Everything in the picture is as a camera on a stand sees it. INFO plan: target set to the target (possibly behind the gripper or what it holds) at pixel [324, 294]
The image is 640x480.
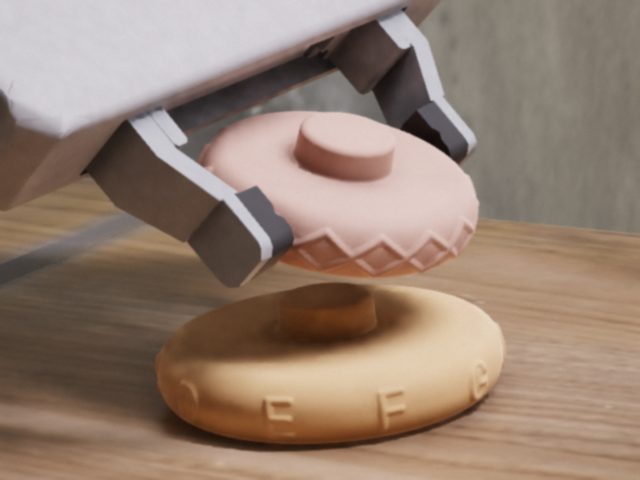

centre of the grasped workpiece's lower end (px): (332, 219)
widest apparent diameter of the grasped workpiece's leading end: 261 px
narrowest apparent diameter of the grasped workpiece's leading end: 113 px
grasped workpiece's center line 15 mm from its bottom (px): (341, 169)
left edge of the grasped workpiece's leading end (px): (202, 201)
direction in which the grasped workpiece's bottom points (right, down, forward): [-0.17, 0.88, 0.44]
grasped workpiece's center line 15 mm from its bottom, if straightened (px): (327, 165)
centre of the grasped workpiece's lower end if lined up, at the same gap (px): (319, 225)
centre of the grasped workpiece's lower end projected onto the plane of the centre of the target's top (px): (337, 288)

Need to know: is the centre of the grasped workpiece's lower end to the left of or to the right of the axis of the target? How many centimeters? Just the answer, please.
0.3 cm right

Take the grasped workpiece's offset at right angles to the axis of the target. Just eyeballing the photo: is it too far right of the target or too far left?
It's too far right.

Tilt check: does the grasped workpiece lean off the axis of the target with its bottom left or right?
left

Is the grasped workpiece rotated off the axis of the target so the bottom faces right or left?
left

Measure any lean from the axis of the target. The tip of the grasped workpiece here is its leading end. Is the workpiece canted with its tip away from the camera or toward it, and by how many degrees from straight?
Tip away from the camera, 12°

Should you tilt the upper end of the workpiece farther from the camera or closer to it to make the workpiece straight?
farther

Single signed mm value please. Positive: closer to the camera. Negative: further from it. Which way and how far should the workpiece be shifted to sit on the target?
5
